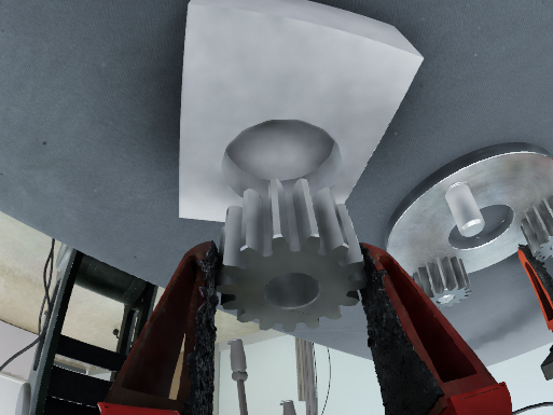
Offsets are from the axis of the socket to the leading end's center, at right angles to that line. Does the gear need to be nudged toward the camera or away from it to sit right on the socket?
Toward it
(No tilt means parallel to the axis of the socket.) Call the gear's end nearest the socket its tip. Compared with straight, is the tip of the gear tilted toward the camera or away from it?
The tip is tilted 14° away from the camera.
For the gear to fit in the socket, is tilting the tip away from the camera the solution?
No
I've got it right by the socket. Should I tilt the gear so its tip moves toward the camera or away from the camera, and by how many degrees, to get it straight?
Tip toward the camera, 14°
